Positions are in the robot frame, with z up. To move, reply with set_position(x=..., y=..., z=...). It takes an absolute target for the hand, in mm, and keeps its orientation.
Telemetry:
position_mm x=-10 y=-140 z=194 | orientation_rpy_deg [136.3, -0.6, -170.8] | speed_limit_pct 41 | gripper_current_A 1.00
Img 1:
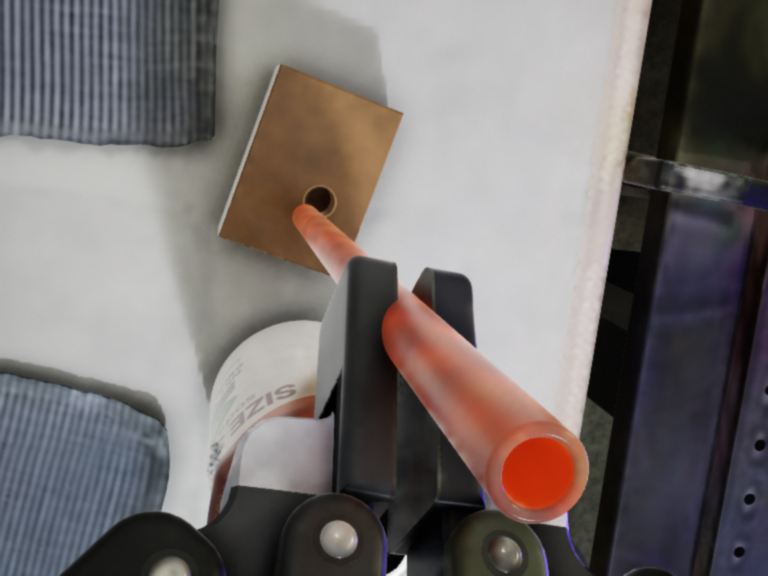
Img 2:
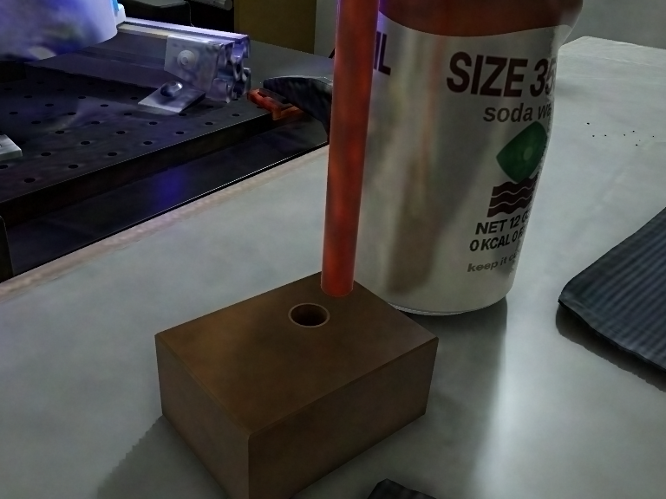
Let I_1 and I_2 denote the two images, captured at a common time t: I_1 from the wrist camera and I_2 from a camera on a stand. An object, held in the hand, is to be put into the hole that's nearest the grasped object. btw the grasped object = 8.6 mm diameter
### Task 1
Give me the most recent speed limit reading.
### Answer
41%
